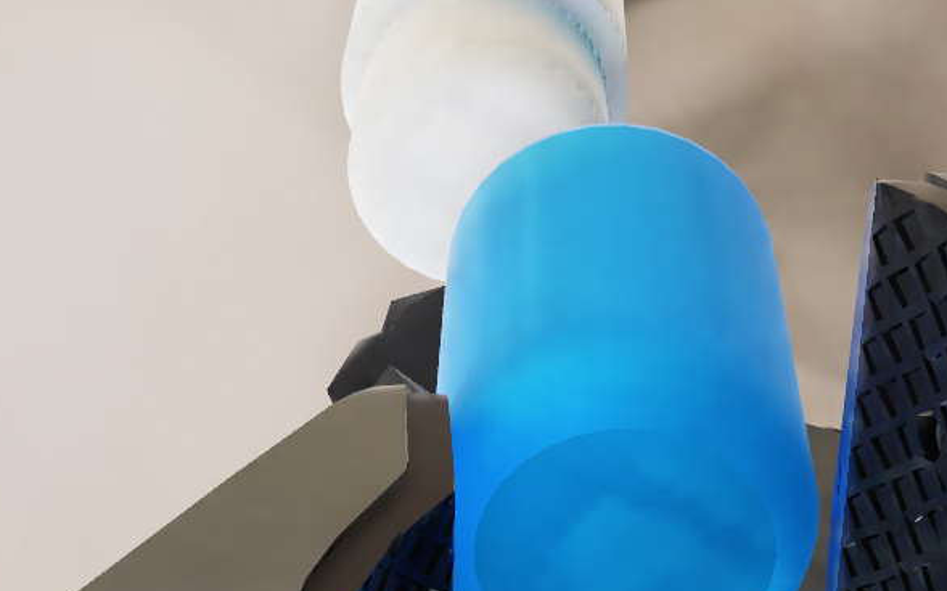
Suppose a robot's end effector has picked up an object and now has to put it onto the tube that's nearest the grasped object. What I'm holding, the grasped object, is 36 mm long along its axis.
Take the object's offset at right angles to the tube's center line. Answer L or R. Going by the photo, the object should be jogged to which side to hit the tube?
L
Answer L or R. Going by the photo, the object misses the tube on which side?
R
